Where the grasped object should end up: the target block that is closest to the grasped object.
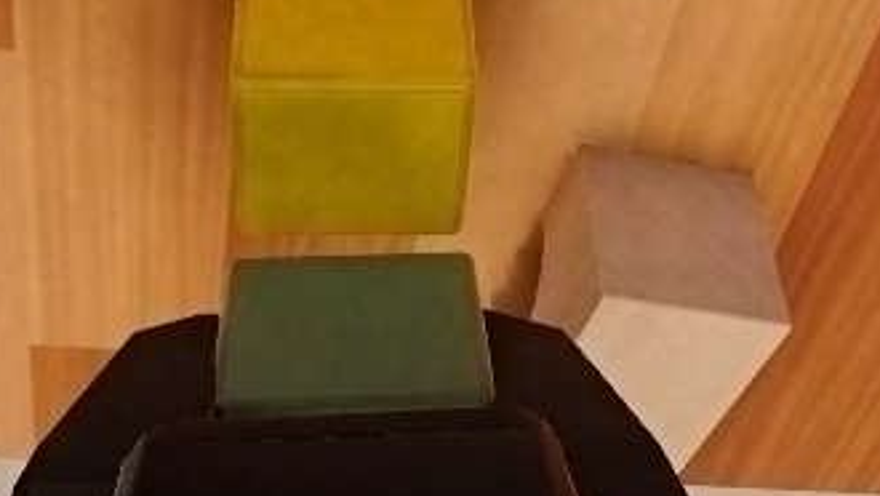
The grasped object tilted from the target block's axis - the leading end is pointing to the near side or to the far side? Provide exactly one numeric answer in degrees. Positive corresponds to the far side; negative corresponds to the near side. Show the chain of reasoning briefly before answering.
If it were straight, the grasped object would be seen about 55° from end-on
It's seen about 35° from end-on
Its rear end leans 55 - 35 = 20° to the near side, so its leading end points to the far side
Answer: 20

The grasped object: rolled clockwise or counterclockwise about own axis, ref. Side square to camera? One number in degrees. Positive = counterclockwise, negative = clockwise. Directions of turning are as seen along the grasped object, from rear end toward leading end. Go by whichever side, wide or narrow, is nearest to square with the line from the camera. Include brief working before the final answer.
Across its leading end, its midline runs from [233, 357] to [473, 349]
Square to the camera, that would run from [233, 356] to [472, 350]
So it's rolled about 1° counterclockwise
Answer: 1

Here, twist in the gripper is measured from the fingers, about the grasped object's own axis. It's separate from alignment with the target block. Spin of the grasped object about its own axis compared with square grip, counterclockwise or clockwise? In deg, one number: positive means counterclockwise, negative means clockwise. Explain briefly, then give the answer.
Across its leading end, its midline runs from [233, 357] to [473, 349]
Square in the fingers, that would run from [233, 358] to [473, 348]
So it's rolled about 0°
Answer: 0

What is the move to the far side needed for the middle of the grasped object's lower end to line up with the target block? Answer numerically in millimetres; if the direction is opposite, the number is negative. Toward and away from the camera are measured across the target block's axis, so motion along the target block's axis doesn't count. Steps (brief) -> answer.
Leading end at [353, 353], target block at [352, 165]
Gap along the axis ≈ 18.1 mm
Pushed straight on, it lands at [353, 232]
Its miss has a component of 67.4 px to the far side
Scale that way ≈ 5.3 px/mm
Offset = 67.4 / 5.3 = 12.7 mm
Answer: -12.7

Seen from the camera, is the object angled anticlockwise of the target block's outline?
Yes

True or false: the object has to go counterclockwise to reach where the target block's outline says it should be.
False.
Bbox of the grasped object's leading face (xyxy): [227, 246, 474, 455]
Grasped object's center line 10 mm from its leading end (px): [354, 405]
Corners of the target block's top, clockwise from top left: [227, 80], [479, 83], [462, 240], [235, 239]
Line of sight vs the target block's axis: 48°
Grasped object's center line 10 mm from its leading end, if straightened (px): [353, 427]
